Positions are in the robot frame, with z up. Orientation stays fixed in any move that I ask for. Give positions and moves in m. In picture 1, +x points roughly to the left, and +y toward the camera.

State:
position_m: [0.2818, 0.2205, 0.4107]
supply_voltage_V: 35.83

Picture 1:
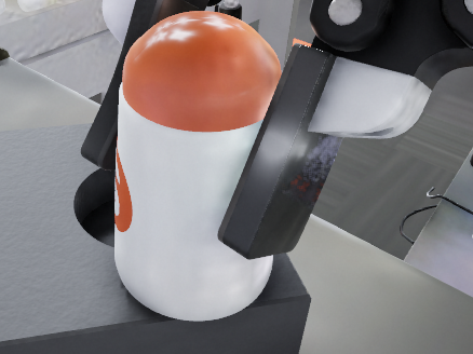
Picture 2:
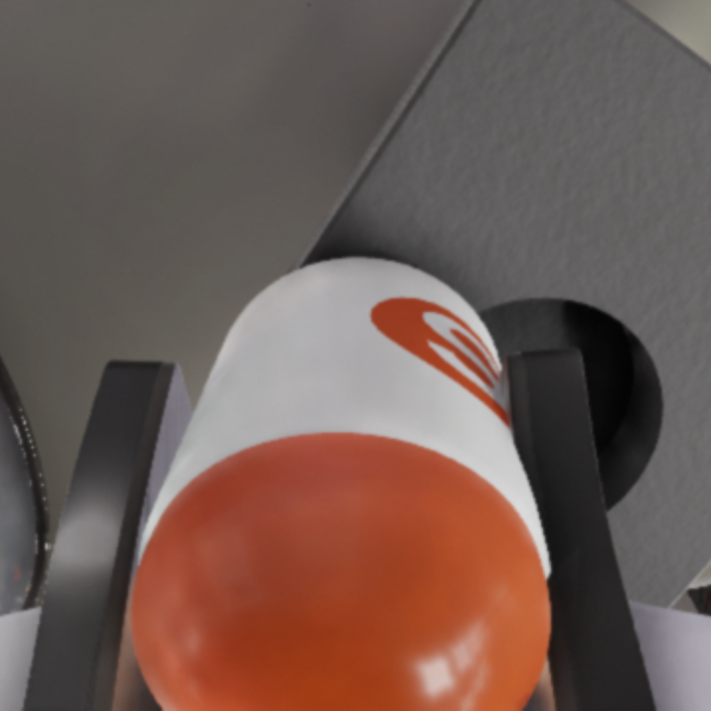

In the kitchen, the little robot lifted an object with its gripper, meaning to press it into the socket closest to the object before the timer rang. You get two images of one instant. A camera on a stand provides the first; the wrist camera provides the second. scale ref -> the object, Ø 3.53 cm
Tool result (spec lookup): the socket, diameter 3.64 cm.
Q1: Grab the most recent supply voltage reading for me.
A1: 35.83 V
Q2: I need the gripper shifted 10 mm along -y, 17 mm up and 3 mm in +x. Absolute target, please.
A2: [0.2848, 0.2105, 0.4277]
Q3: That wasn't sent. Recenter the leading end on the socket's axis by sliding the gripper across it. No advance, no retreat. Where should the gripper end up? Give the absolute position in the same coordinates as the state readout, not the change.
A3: [0.2943, 0.2010, 0.4107]
